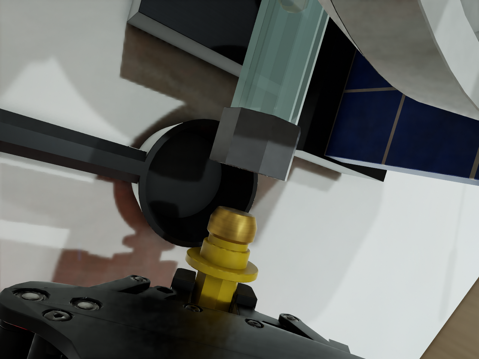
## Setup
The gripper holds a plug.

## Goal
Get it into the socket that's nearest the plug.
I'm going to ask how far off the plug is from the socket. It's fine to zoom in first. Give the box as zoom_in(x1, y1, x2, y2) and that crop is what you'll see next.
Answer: zoom_in(120, 109, 370, 359)
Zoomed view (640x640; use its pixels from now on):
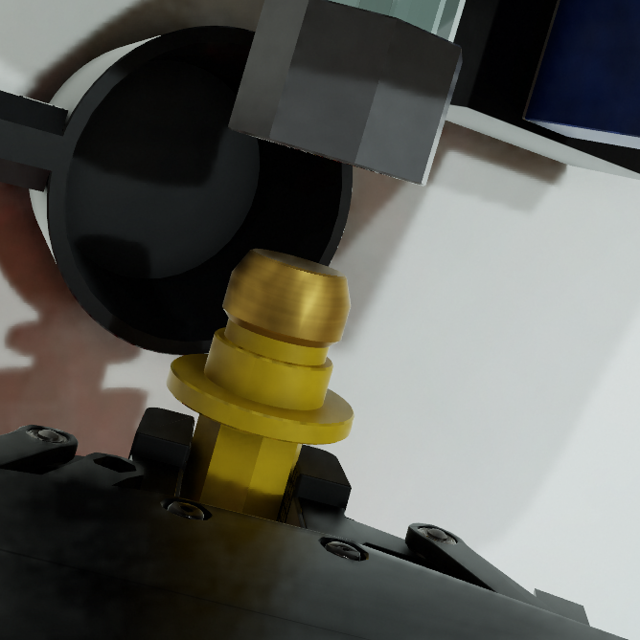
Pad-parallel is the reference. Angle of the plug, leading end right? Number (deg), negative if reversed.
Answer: -0.4
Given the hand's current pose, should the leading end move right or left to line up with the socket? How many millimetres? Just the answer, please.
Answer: 0.2 mm left
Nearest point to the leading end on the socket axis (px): (298, 260)
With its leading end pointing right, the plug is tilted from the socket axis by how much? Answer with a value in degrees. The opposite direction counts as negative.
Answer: -0.6
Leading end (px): (298, 262)
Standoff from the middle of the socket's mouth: 15.9 mm
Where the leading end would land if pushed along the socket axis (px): (329, 158)
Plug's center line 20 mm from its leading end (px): (261, 392)
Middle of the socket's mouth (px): (328, 158)
